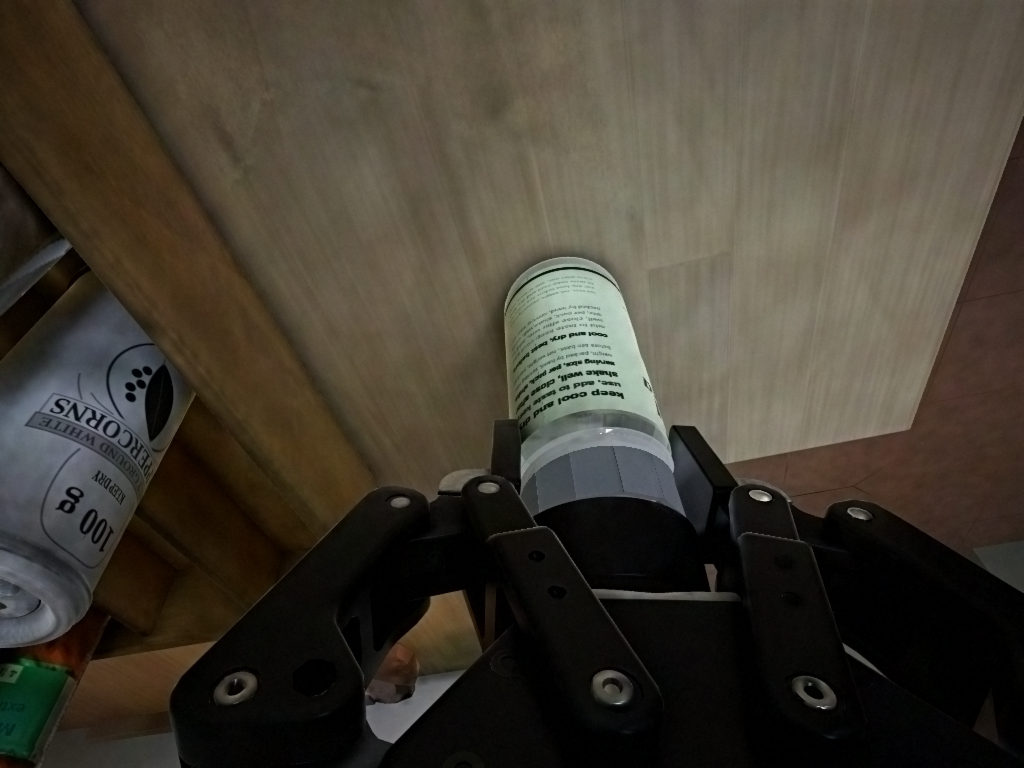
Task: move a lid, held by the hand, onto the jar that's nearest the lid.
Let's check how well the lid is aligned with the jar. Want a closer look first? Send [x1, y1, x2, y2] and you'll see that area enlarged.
[460, 350, 830, 720]
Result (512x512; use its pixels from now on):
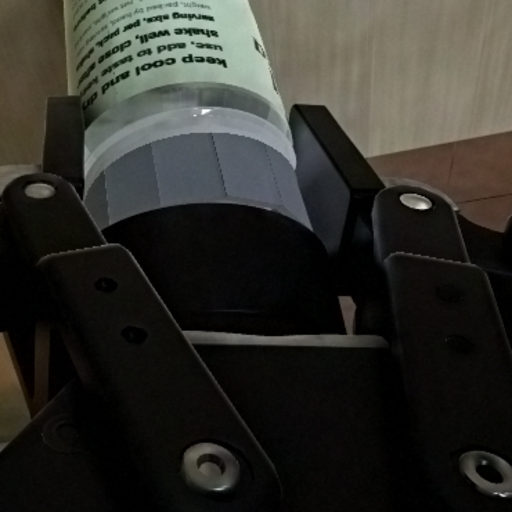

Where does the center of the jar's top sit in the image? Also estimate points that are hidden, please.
(202, 264)

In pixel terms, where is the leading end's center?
(195, 277)

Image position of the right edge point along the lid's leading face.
(329, 263)

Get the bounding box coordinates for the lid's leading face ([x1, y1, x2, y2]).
[66, 201, 328, 336]

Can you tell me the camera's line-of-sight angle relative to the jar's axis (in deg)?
59 deg

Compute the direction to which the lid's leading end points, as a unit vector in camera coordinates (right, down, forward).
[0.01, -0.70, 0.72]

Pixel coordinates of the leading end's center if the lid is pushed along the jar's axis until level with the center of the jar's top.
(193, 264)

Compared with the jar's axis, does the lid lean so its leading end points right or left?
right
